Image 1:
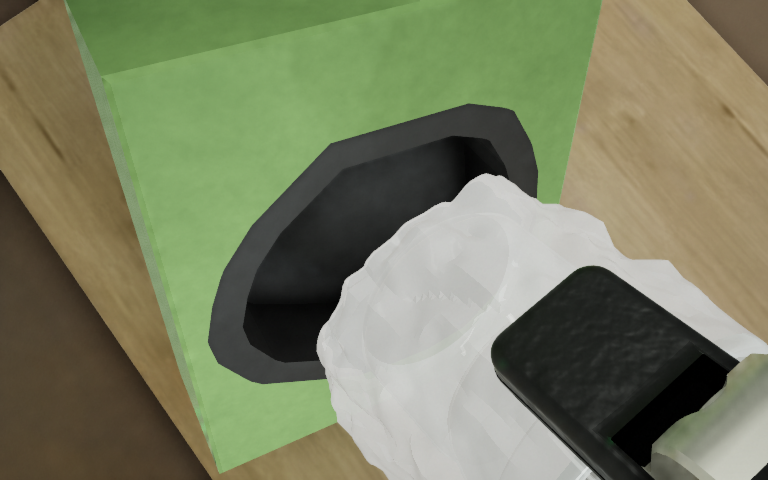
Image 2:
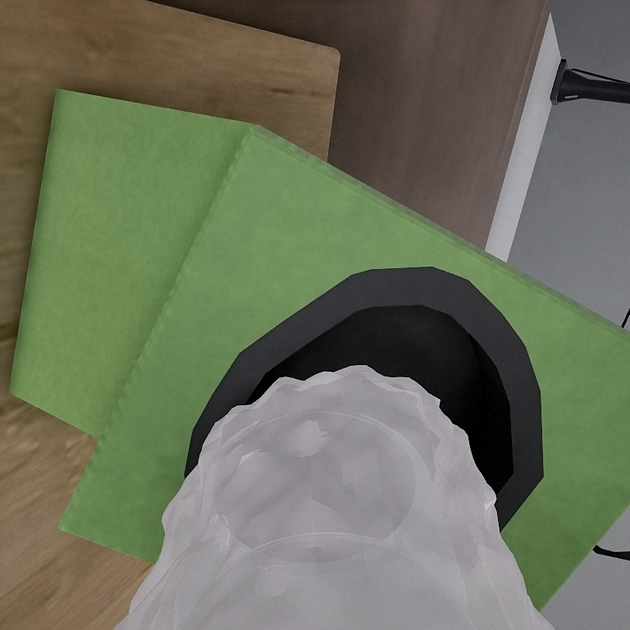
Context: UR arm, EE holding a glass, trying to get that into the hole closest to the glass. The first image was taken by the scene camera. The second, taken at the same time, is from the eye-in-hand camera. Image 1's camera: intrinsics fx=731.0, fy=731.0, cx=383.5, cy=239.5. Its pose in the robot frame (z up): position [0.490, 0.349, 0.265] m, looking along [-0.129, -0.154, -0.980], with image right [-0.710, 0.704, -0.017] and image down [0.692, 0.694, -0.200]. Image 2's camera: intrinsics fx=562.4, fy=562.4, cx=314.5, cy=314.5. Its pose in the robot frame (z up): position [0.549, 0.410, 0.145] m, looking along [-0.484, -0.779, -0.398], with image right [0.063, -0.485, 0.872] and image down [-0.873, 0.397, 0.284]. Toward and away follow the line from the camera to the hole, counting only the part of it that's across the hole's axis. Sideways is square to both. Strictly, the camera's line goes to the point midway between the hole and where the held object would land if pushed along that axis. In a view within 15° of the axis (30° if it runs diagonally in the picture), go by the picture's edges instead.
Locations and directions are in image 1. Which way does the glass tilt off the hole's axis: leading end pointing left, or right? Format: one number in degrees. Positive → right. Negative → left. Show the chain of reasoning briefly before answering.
Leading end at (430, 288)
10 mm back along its center line: (460, 317)
If it were straight, that would be at (455, 321)
The difference has a component of 6.2 px right
At about 5.05 px/mm, that's 6.2 / 5.05 = 1.2 mm
Its rear end leans asin(1.2 / 10) = 7° that way, so its leading end points left
=> -7

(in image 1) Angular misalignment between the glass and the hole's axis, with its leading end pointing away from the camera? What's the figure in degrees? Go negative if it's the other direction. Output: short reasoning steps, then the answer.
If it were straight, the glass would be seen about 55° from end-on
It's seen about 55° from end-on
Its rear end leans 55 - 55 = 0°
=> 0

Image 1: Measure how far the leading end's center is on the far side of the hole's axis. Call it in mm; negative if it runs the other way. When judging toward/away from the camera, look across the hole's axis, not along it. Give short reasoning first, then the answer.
Image 1: leading end at (430, 288), hole at (388, 263)
Image 2: leading end at (327, 485), hole at (375, 455)
Let g be the gap along the axis, d the offset away from image 1's camera, and s the offset to the right in image 1
s ≈ 3.6 mm
In image 1 it looks 9.4 mm out along the axis: 0.78 g + 0.63 d - 0.01 s = 9.4
In image 2 it looks -10.0 mm across the axis (right is positive): -0.96 d - 0.28 s = -10.0
Solving: g = 4.5 mm, d = 9.4 mm
=> 9.4

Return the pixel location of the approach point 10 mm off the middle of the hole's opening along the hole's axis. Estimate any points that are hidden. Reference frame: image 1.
(412, 295)

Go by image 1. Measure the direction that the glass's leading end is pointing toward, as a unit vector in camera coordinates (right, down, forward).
[-0.56, -0.52, 0.65]

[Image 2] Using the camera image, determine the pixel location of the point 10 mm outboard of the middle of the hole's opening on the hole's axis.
(383, 487)

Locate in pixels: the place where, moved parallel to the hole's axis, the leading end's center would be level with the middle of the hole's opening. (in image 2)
(326, 471)

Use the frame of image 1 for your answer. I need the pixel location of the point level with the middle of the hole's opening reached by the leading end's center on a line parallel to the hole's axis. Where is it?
(418, 274)
